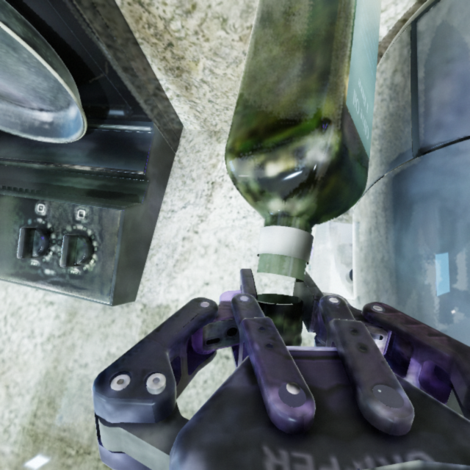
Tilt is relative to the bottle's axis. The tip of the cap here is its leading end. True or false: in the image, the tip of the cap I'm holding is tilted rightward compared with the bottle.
False

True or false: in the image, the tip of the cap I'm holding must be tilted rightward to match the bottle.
True

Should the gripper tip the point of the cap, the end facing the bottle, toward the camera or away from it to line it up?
Away from it
